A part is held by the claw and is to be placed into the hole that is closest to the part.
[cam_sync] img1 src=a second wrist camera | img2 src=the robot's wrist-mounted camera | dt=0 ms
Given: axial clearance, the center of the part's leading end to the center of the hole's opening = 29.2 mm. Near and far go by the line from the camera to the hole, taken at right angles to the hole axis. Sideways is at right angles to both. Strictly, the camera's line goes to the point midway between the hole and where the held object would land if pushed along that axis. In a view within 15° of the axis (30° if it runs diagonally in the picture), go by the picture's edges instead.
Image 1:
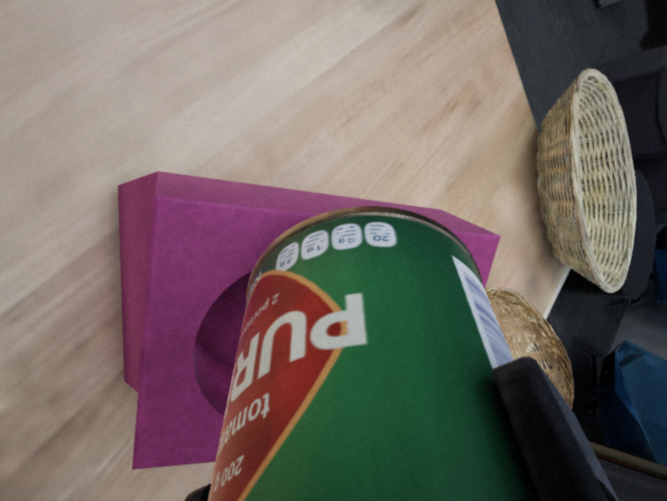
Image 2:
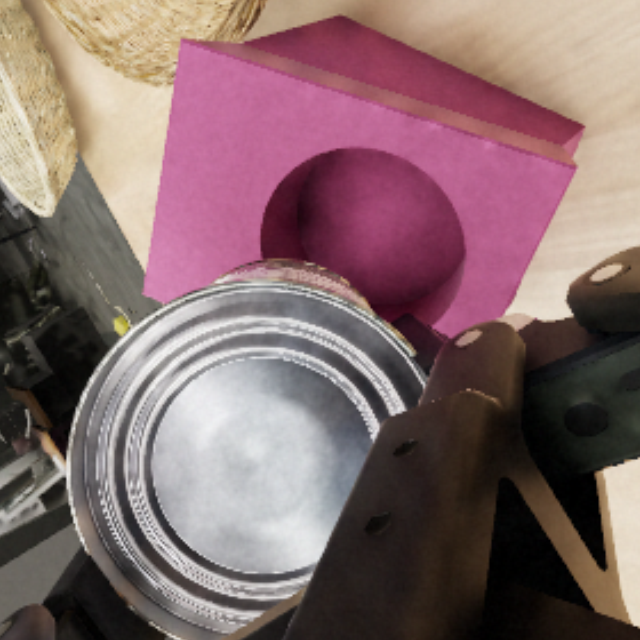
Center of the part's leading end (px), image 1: [363, 303]
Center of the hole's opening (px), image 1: [294, 348]
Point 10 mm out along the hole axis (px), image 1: [301, 364]
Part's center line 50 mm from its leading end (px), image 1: [380, 480]
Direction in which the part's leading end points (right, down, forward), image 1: [-0.02, -0.61, 0.79]
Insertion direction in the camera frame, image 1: [-0.33, -0.32, 0.89]
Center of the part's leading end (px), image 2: [280, 364]
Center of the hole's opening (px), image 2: [356, 253]
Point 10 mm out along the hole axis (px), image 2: [348, 263]
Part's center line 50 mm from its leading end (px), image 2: [271, 421]
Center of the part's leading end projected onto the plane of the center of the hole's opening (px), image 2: [310, 324]
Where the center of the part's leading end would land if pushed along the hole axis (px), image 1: [330, 267]
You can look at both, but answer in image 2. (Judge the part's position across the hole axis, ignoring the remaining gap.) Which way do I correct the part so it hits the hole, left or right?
right
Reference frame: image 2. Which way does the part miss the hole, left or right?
left
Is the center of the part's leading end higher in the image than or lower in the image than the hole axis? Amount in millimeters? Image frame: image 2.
Lower, 28.7 mm
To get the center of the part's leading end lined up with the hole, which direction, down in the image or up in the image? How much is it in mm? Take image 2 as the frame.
Up, 28.7 mm
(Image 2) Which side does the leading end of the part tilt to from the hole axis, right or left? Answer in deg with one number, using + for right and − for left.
-19
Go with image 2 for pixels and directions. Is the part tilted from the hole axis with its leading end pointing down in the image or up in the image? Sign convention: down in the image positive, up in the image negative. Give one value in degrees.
+17
